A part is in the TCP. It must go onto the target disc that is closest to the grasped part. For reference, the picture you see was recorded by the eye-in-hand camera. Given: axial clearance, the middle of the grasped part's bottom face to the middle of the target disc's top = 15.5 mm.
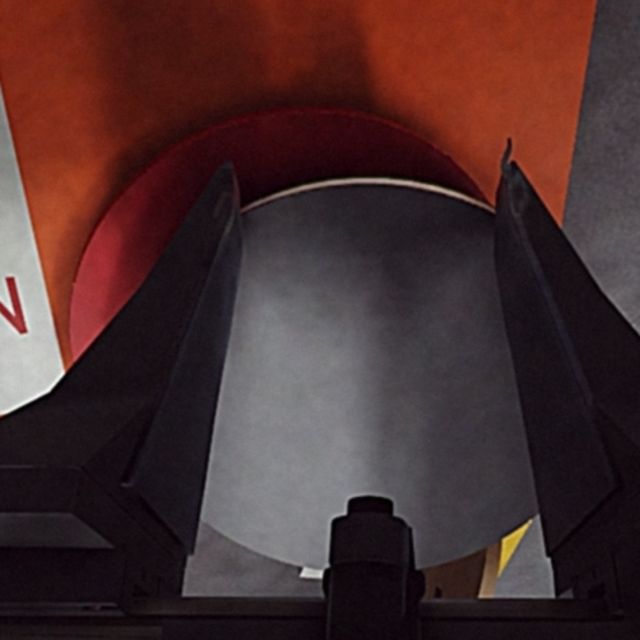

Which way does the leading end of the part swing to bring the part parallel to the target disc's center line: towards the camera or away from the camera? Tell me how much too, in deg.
Towards, 5°
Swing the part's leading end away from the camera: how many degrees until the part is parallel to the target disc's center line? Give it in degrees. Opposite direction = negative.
-5
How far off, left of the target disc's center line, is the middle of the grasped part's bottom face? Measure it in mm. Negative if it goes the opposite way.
-9.1
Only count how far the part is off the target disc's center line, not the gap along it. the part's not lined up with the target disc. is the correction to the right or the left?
to the left
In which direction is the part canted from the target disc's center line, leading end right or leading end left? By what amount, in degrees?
Right, 13°
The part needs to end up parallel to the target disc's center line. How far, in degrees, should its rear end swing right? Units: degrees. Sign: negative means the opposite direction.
13
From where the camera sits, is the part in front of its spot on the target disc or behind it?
behind
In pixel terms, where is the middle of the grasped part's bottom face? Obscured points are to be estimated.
[366, 394]
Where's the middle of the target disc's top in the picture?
[305, 333]
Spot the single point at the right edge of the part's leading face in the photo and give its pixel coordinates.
[596, 339]
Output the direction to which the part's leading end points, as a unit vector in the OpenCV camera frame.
[0.00, -0.48, 0.87]
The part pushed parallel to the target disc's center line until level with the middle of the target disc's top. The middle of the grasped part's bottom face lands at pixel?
[352, 360]
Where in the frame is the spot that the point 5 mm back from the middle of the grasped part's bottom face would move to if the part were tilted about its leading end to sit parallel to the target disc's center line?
[371, 406]
